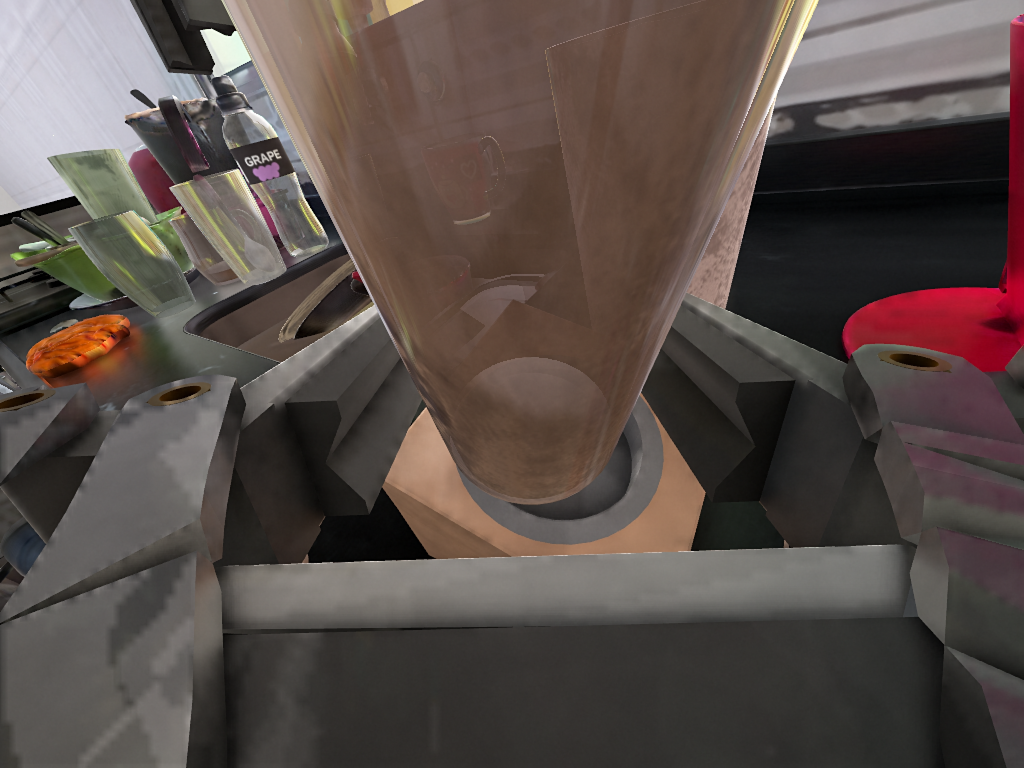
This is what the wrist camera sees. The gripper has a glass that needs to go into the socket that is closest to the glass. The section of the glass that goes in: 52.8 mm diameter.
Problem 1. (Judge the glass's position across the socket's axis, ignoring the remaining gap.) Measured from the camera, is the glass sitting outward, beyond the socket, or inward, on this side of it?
Inward

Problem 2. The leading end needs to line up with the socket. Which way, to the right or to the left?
Right

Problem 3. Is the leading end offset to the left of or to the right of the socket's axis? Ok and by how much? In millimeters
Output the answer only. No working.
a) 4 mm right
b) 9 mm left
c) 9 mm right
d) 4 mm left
b

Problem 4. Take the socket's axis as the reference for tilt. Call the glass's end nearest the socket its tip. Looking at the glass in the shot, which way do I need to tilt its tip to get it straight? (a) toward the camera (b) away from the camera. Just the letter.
b

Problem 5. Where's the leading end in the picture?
[530, 427]

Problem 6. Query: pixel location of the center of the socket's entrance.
[557, 434]

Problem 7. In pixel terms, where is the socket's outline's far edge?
[566, 369]

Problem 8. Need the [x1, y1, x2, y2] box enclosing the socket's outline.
[473, 368, 642, 519]

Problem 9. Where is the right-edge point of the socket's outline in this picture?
[642, 450]

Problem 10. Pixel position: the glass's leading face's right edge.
[612, 439]

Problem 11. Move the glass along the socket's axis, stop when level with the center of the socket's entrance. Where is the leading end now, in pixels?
[529, 435]

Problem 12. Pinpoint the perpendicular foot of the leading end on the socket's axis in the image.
[559, 427]
